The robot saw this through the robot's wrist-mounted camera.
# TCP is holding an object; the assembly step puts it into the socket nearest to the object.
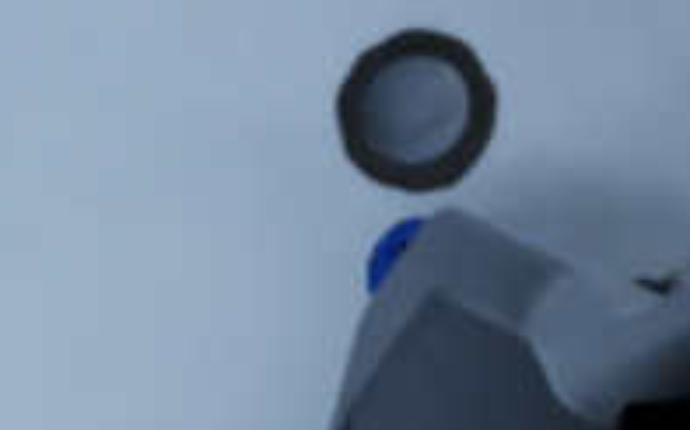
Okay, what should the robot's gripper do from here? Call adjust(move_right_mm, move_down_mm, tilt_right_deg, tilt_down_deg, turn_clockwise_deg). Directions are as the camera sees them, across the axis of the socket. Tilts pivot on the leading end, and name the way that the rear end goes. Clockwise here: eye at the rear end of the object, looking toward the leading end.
adjust(2.6, -8.5, -2, 7, 0)
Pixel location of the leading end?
(419,271)
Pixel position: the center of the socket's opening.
(417,112)
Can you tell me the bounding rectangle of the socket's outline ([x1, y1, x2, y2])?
[360, 57, 472, 167]
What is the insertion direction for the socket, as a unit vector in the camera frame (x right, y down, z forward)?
[-0.18, -0.22, 0.96]
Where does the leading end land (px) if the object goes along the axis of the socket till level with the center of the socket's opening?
(382,220)
